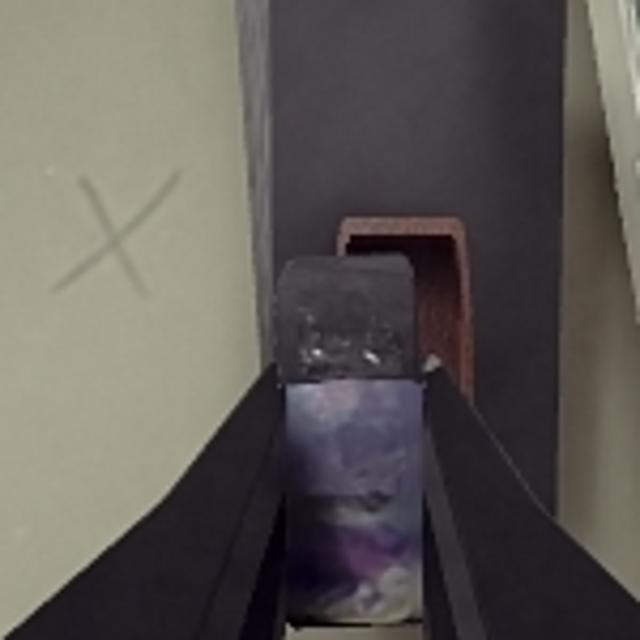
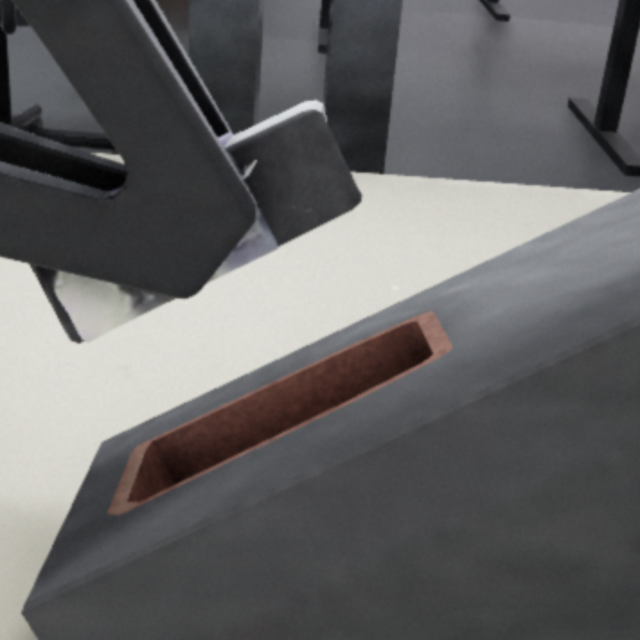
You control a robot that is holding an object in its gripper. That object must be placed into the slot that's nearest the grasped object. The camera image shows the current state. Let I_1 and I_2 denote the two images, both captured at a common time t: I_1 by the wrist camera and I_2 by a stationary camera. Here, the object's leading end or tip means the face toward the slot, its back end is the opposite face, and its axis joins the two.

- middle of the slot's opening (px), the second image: (280, 406)
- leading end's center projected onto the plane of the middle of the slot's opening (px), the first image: (360, 368)
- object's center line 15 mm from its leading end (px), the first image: (355, 458)
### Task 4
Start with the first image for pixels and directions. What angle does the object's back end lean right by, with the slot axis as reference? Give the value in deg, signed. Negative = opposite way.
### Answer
0
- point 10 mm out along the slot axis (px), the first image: (408, 395)
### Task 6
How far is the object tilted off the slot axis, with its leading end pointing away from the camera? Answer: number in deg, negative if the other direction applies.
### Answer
0
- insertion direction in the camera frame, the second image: [0.42, 0.88, 0.21]
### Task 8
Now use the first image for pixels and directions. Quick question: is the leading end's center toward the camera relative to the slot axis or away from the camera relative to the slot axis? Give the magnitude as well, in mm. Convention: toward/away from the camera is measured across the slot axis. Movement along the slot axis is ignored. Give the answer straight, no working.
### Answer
toward, 0.9 mm
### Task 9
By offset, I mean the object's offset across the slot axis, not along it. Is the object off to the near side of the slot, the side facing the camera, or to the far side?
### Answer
near
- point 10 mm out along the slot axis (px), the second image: (246, 339)
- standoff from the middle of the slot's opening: 18.9 mm
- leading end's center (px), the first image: (357, 411)
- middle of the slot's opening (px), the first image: (406, 373)
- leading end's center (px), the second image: (223, 263)
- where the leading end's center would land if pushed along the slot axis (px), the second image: (286, 385)
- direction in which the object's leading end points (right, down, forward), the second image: [0.42, 0.88, 0.21]
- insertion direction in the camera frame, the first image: [0.04, -0.07, 1.00]
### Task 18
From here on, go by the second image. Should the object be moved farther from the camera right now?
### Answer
No
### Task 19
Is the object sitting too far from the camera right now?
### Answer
Yes
